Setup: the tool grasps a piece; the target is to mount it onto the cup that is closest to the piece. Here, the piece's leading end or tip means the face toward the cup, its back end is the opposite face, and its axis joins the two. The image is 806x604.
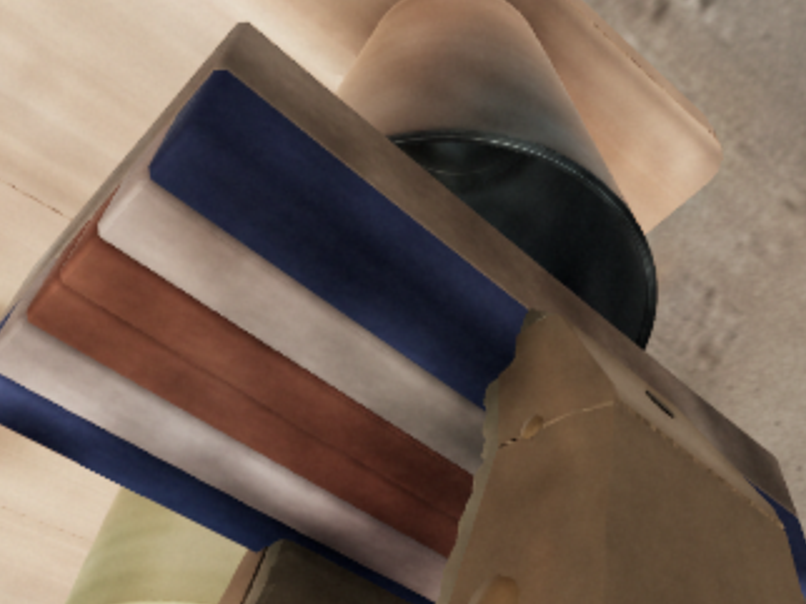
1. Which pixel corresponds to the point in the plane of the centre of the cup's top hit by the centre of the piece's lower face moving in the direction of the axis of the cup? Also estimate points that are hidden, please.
[445, 343]

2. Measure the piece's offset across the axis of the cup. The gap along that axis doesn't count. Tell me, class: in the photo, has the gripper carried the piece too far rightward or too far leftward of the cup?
It has carried it too far leftward.

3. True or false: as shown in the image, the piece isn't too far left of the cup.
False

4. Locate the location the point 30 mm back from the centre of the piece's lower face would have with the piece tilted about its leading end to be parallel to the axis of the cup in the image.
[444, 509]

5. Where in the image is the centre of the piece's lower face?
[445, 371]

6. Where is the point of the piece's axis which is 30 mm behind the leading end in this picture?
[442, 506]

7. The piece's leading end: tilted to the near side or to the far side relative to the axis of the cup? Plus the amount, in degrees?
Far side, 1°

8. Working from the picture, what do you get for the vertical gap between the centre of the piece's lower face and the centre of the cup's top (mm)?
7 mm

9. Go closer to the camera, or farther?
Closer.

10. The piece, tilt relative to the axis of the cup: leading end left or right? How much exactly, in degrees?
Right, 1°

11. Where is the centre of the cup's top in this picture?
[453, 319]

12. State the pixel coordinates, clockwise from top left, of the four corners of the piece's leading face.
[244, 13], [777, 455], [562, 580], [31, 267]

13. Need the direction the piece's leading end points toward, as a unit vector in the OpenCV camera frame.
[-0.03, -0.62, 0.78]
